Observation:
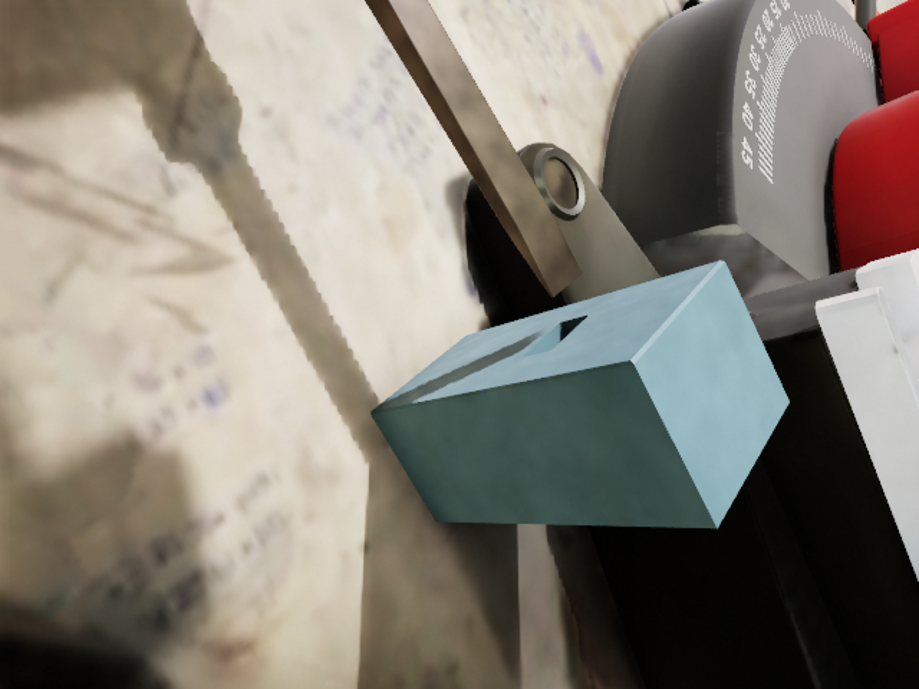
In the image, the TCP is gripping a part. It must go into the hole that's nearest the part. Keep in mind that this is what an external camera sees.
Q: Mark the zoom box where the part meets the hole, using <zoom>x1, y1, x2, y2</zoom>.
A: <zoom>480, 120, 770, 410</zoom>
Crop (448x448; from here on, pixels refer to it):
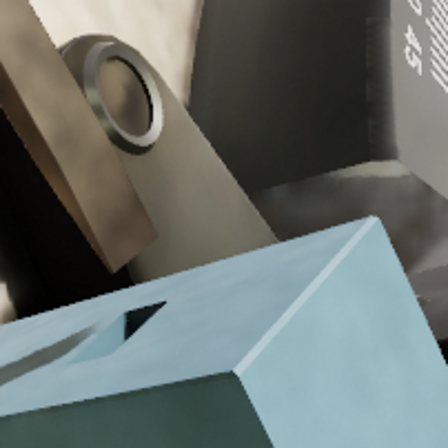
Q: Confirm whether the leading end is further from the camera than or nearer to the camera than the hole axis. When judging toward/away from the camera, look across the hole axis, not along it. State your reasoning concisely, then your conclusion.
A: Leading end at (135, 255), hole at (117, 332)
Gap along the axis ≈ 6.9 mm
Pushed straight in, it lands at (159, 301)
Its miss has a component of 8.2 px further from the camera
Scale that way ≈ 1.96 px/mm
Offset = 8.2 / 1.96 = 4.2 mm
Answer: further
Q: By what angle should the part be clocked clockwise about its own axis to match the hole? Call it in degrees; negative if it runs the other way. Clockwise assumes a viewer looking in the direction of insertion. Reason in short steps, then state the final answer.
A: Across its leading end, its midline runs from (112, 273) to (157, 237)
Matched to the hole, that would run from (115, 272) to (154, 238)
So it's rolled about 6° clockwise
Answer: -6
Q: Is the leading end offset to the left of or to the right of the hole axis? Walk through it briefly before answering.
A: Leading end at (135, 255), hole at (117, 332)
Gap along the axis ≈ 6.9 mm
Pushed straight in, it lands at (159, 301)
Its miss has a component of 51.3 px to the right
Scale that way ≈ 7.9 px/mm
Offset = 51.3 / 7.9 = 6.5 mm
Answer: right
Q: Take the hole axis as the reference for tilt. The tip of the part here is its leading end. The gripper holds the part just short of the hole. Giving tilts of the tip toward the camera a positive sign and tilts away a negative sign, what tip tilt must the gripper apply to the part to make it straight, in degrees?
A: -3°
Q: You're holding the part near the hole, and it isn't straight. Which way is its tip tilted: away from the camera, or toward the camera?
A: toward
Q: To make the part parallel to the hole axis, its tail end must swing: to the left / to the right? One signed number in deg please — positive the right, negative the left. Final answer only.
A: 3
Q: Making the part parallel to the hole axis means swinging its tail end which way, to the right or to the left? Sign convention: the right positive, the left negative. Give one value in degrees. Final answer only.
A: 3
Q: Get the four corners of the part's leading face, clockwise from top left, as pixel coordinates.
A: (110, 274), (155, 238), (160, 236), (114, 272)
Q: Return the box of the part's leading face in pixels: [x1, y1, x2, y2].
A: [110, 236, 160, 274]
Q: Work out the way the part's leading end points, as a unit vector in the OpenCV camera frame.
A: [0.53, 0.84, 0.14]
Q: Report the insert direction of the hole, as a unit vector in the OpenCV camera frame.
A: [0.48, 0.85, 0.20]
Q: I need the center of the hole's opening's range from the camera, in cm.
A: 13.7 cm
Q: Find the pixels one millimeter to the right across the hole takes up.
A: 8.0
